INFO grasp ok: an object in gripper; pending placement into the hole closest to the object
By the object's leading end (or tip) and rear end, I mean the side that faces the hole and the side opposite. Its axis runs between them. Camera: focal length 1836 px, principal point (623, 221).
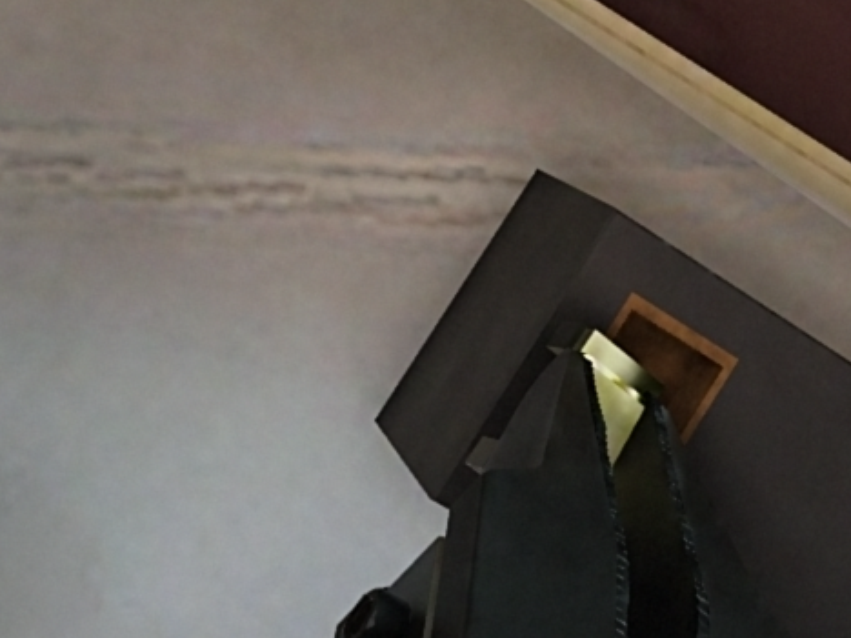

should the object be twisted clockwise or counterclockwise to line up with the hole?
counterclockwise
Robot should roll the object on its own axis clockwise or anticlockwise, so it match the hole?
anticlockwise
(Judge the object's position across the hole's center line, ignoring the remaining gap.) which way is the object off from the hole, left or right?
left
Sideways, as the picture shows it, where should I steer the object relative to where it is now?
Further right
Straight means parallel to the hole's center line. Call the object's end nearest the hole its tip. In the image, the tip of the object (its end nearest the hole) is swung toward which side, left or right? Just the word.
left
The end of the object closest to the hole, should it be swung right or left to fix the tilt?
It should be swung right.
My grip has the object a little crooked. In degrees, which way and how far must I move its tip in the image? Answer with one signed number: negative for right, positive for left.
-6.8°
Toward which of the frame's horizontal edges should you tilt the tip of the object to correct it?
Toward the top edge
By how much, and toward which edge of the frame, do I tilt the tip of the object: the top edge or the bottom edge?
9.1° toward the top edge
